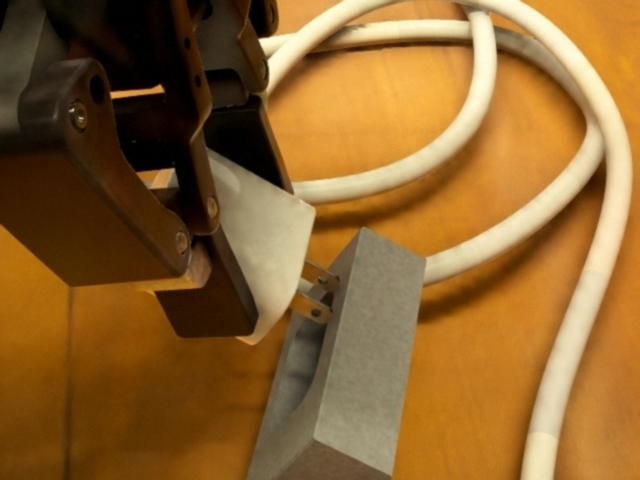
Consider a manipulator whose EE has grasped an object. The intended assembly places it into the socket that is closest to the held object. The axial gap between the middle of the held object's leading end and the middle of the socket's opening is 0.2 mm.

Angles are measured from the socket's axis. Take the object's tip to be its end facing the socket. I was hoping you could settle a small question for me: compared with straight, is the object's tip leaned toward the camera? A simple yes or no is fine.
No
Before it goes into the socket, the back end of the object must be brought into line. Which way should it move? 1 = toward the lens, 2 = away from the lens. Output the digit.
2
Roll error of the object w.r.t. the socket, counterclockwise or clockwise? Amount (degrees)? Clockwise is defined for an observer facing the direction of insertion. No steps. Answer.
counterclockwise, 1°
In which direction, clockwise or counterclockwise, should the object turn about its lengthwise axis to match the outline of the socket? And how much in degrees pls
clockwise, 1°
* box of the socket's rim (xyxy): [269, 290, 333, 431]
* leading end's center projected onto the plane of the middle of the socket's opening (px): (334, 302)
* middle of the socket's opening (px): (301, 359)
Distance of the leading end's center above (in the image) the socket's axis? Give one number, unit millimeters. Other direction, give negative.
18
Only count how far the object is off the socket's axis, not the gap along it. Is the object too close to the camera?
Yes.
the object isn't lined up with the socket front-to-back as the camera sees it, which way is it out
forward, toward the camera
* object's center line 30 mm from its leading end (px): (240, 251)
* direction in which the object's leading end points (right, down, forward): [0.85, 0.47, 0.25]
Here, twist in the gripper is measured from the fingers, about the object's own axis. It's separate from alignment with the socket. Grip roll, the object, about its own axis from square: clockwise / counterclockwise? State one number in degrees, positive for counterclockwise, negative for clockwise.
2
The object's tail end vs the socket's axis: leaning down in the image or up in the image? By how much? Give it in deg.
up, 1°
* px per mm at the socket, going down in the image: 3.6
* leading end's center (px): (333, 302)
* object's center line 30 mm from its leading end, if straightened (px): (238, 253)
